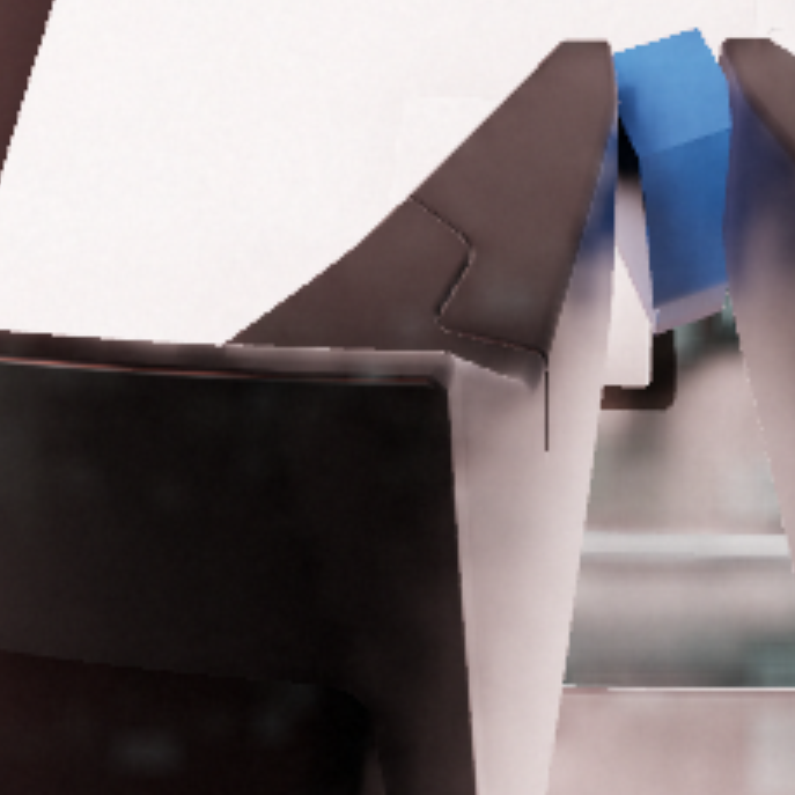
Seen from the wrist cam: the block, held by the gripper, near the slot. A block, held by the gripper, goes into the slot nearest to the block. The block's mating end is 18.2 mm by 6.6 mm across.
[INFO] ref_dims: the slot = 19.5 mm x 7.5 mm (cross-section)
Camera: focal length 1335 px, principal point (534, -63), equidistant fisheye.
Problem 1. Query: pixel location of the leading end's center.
(650, 240)
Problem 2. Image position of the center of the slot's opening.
(615, 298)
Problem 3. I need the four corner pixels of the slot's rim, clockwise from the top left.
(583, 214), (653, 216), (650, 387), (575, 384)
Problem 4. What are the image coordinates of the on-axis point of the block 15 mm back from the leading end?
(661, 159)
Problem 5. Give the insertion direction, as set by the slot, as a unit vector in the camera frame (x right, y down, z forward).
[0.02, 0.63, 0.78]
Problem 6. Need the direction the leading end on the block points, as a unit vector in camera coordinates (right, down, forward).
[0.02, 0.64, 0.77]
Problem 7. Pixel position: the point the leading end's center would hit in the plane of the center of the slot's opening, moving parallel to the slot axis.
(643, 302)
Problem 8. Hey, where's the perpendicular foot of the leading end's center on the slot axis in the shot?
(620, 236)
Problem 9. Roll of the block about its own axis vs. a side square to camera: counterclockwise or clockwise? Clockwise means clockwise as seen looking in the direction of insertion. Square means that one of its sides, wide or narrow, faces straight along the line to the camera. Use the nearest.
Counterclockwise
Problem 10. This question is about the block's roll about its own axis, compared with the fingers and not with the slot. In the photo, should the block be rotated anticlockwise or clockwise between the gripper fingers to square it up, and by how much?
It should be rotated 20° clockwise between the fingers.
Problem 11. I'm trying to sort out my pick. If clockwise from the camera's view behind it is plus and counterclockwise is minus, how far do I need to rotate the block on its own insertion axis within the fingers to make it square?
20°
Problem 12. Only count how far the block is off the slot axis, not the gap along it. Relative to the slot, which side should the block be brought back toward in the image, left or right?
Left
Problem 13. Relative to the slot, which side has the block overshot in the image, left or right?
Right
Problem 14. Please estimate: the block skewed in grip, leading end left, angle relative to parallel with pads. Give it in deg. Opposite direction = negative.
0
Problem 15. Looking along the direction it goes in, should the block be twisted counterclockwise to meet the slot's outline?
No.
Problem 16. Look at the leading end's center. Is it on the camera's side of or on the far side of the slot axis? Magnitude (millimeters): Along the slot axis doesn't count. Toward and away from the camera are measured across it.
0.2 mm to the camera's side
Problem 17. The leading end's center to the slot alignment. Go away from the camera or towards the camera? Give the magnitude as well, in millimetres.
0.2 mm away
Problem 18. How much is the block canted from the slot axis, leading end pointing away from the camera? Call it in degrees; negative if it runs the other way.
-1
